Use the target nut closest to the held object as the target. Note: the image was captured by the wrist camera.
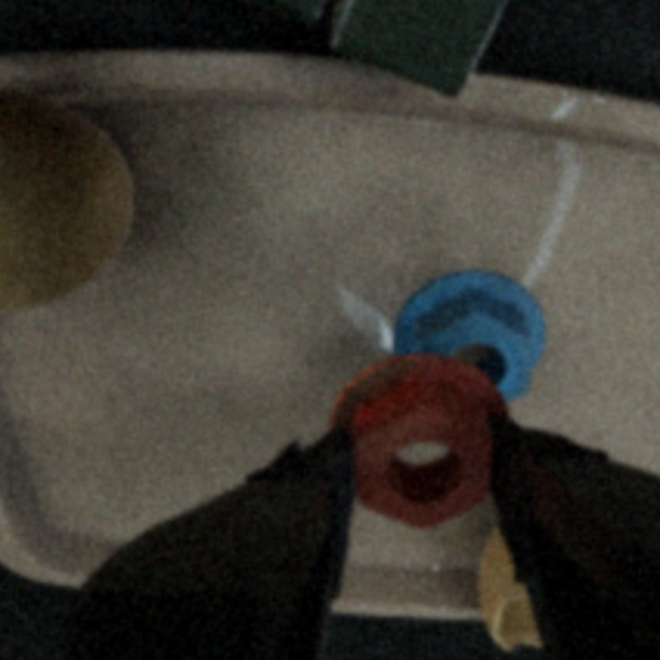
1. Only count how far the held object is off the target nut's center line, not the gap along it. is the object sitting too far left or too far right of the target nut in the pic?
too far left
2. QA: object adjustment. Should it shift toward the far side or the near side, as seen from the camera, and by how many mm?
Far side, 3 mm
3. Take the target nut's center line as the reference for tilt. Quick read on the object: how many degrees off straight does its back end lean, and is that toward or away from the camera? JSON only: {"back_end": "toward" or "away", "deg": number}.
{"back_end": "toward", "deg": 6}
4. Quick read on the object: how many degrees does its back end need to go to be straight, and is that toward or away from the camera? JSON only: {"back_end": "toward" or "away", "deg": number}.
{"back_end": "away", "deg": 6}
